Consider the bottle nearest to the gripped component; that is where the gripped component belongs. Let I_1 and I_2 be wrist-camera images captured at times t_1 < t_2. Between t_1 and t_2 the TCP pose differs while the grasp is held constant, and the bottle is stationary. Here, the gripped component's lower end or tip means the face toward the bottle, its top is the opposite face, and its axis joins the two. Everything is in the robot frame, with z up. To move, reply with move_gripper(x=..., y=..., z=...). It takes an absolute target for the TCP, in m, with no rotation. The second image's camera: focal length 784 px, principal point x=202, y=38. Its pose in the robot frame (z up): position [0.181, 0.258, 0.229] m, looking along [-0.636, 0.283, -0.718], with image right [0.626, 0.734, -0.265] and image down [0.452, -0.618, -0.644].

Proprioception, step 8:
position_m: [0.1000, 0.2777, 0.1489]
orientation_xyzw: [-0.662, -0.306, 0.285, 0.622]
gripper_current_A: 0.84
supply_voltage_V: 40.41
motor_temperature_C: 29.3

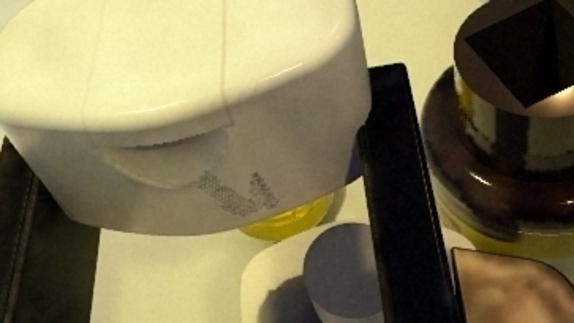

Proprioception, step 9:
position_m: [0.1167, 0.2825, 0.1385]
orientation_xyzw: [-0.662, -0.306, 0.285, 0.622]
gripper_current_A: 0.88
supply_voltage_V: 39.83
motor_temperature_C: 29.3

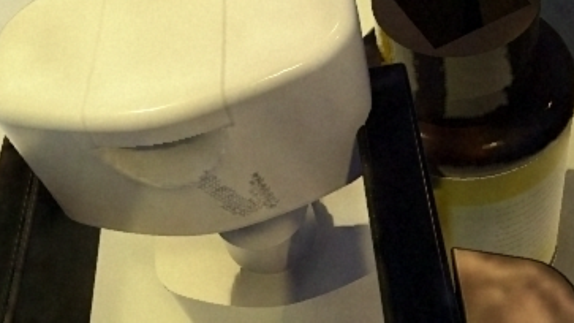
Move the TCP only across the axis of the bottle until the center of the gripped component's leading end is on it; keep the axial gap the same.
move_gripper(x=0.1087, y=0.2886, z=0.1385)

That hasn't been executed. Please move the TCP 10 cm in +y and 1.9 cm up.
move_gripper(x=0.1167, y=0.3825, z=0.1575)

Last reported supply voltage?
39.83 V
